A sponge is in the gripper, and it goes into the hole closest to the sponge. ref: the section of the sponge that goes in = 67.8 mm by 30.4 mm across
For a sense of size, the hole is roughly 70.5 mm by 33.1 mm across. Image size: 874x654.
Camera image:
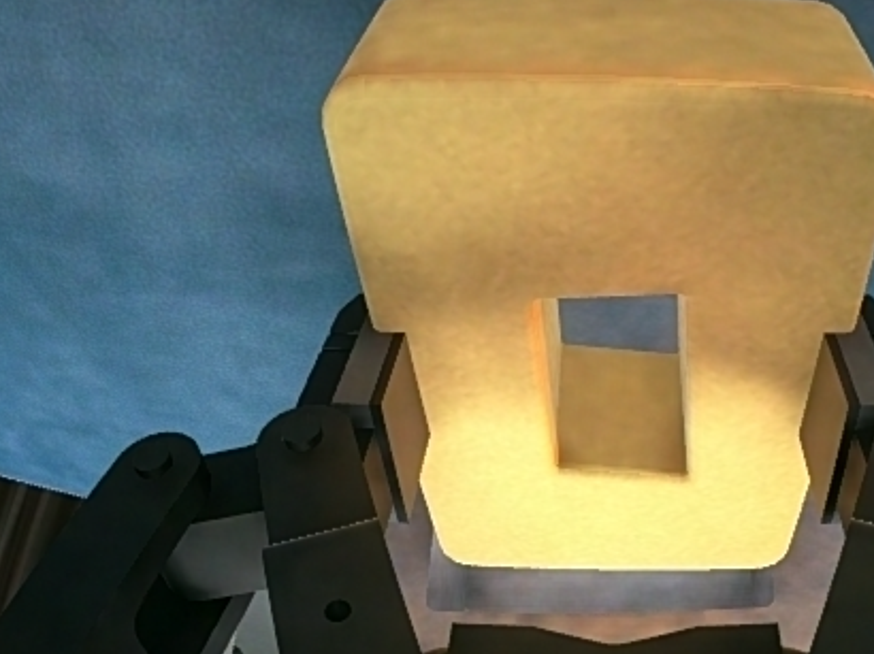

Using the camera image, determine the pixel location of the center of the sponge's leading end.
[611, 509]
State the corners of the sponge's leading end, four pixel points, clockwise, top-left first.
[470, 446], [752, 452], [767, 572], [454, 567]
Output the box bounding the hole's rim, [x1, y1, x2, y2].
[425, 463, 775, 610]
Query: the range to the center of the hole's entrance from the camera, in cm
17.6 cm
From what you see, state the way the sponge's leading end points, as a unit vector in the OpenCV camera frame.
[-0.04, 0.74, 0.67]
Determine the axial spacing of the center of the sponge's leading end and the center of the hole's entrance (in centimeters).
0.46
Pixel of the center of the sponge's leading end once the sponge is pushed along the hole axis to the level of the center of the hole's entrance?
[612, 518]
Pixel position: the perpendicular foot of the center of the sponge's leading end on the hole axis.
[597, 529]
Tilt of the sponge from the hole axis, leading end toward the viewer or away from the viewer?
toward
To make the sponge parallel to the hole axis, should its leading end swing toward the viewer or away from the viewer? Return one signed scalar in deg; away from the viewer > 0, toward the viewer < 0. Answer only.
+7.3
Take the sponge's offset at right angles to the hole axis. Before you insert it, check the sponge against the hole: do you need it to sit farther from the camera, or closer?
Closer
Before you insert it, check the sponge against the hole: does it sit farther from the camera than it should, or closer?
Farther
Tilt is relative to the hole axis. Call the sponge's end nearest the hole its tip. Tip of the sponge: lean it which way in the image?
Right
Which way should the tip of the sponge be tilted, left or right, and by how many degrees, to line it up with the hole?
Right, 5.5 degrees
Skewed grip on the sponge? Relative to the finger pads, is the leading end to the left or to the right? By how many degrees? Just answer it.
1.8° left
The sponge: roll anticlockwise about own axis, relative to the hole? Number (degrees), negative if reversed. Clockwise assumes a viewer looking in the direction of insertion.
0.0
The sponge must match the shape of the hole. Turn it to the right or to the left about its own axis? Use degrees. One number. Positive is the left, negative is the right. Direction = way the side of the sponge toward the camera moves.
0.0
